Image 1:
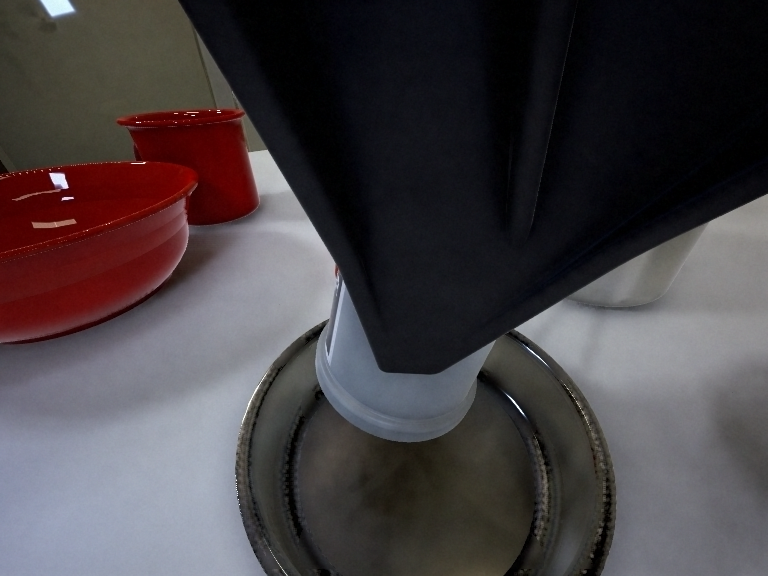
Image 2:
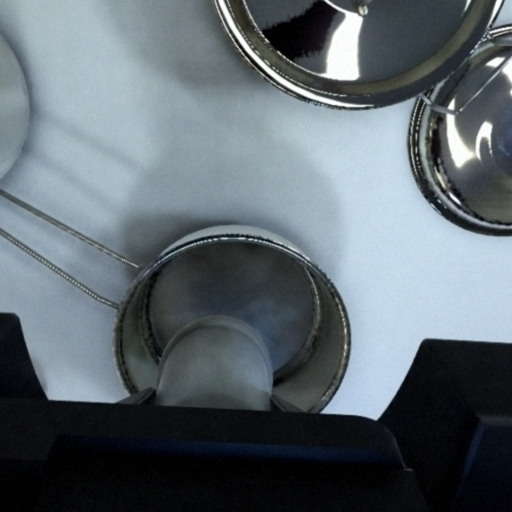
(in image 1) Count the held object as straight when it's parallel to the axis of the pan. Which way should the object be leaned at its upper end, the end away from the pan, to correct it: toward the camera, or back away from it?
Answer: Back away from it

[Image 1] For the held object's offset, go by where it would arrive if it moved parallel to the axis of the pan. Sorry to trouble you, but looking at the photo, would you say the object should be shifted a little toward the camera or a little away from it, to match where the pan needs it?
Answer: toward

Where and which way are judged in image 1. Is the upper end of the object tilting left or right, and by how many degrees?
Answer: Right, 12.5 degrees

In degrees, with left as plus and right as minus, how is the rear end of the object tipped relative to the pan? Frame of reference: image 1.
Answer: -12.5°

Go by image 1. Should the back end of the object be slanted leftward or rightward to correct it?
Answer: It should be slanted leftward.

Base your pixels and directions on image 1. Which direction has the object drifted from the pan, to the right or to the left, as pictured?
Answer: It has drifted to the left.

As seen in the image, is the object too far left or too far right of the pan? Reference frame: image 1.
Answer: Too far left

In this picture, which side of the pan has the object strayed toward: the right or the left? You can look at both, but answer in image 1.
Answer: It has strayed toward the left.
